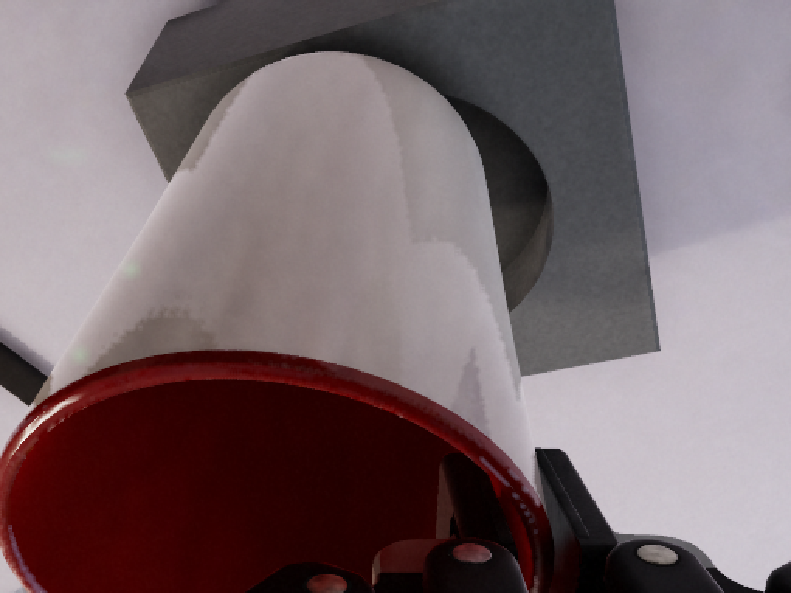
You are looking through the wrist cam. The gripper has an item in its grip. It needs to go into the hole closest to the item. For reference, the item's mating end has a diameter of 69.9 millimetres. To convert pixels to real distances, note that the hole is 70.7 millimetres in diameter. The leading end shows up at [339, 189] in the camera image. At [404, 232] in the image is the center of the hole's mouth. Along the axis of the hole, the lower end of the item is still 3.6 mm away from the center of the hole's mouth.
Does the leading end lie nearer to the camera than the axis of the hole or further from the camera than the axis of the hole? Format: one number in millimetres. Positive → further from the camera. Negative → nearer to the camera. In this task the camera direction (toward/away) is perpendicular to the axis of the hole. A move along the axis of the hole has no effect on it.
-11.2

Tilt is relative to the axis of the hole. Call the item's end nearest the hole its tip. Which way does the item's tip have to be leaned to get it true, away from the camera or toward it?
Away

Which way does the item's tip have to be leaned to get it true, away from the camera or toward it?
Away
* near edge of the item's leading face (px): [354, 50]
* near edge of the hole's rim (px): [427, 91]
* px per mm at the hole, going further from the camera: 3.6
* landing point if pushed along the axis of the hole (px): [341, 181]
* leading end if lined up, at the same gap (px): [404, 240]
